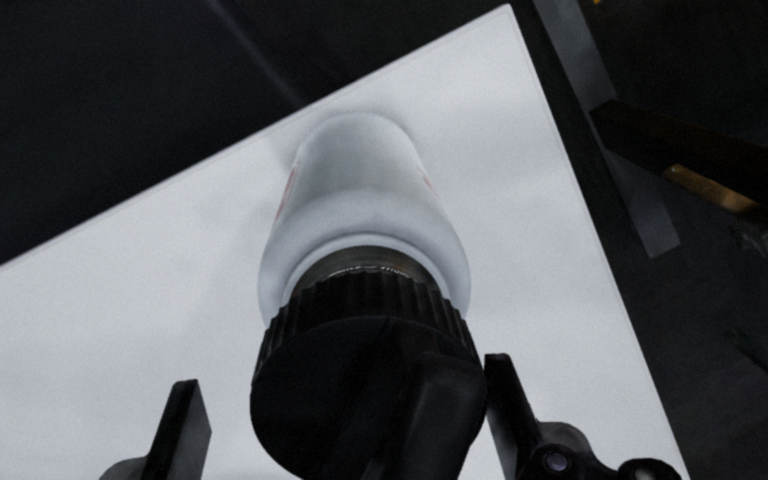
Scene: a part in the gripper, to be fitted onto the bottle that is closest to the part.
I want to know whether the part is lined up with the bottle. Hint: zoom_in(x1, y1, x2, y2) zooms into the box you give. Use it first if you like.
zoom_in(120, 70, 530, 480)
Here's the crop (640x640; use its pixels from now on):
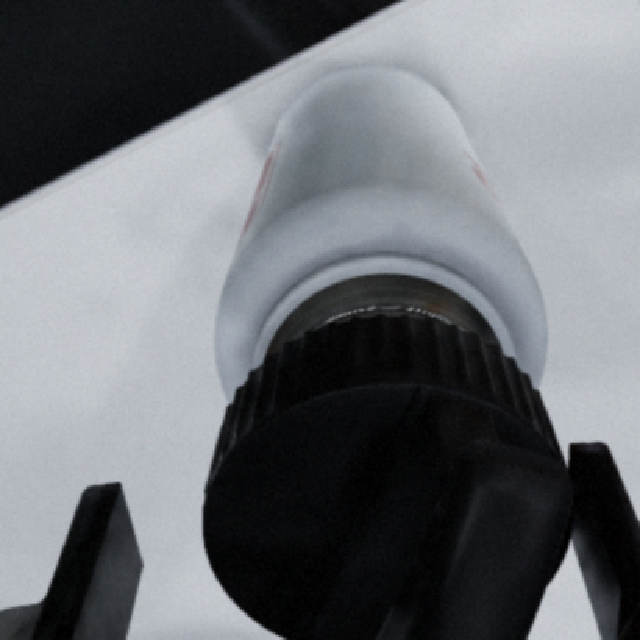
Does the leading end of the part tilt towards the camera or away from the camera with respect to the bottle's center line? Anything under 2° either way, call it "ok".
Towards
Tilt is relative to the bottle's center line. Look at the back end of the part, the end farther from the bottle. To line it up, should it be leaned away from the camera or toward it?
Toward it
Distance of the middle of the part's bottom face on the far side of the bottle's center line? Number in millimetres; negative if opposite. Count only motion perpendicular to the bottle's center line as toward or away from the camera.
-6
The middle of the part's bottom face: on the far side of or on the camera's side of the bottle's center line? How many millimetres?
Camera's side, 6 mm
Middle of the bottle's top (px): (386, 416)
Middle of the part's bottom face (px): (386, 453)
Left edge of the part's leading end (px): (219, 464)
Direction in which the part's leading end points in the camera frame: [-0.06, -0.48, 0.88]
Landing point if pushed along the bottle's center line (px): (382, 392)
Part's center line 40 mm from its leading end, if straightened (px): (394, 587)
